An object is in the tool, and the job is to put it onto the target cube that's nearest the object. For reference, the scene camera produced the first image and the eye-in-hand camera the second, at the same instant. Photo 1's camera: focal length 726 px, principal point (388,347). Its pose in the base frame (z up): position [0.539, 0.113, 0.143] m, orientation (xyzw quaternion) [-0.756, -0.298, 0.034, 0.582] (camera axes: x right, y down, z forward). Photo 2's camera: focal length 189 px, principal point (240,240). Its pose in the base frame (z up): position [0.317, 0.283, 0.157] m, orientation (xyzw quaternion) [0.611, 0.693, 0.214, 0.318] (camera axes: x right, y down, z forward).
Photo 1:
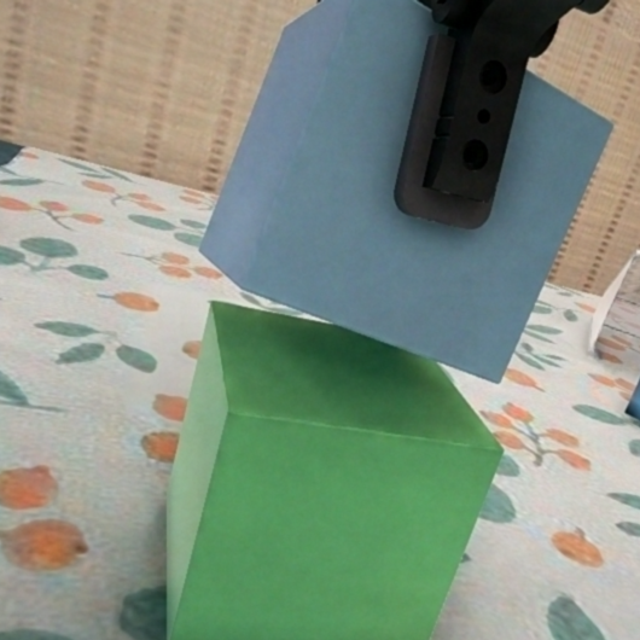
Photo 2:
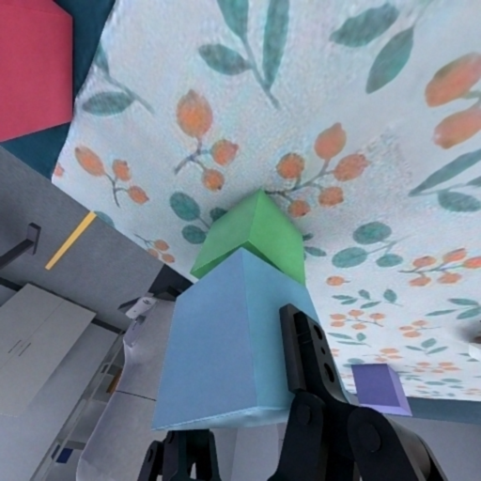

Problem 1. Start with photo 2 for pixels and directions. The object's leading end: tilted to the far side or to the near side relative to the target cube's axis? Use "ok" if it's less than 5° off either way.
ok
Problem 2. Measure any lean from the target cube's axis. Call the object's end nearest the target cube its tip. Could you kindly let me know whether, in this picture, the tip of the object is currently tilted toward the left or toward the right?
The tip is tilted toward the left.
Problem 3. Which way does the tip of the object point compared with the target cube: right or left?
Left
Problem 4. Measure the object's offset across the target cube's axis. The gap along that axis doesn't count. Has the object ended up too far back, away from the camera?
No
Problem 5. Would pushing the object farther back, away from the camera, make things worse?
No
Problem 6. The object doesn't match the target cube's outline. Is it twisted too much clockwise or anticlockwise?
anticlockwise
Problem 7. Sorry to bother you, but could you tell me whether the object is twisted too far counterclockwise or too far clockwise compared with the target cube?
Counterclockwise
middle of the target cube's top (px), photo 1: (345,367)
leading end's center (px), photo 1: (336,313)
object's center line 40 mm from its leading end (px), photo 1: (392,175)
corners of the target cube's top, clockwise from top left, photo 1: (210,298), (421,340), (507,450), (226,409)
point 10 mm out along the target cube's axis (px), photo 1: (355,334)
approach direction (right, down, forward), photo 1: [-0.30, 0.90, 0.32]
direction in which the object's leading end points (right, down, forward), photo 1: [-0.38, 0.92, 0.09]
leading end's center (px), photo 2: (242,292)
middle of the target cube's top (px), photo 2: (245,283)
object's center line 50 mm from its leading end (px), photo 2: (249,371)
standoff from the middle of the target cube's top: 13.3 mm
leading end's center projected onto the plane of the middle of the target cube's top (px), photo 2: (245,278)
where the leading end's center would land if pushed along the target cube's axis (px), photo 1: (323,356)
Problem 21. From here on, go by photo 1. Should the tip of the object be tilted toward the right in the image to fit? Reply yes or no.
yes
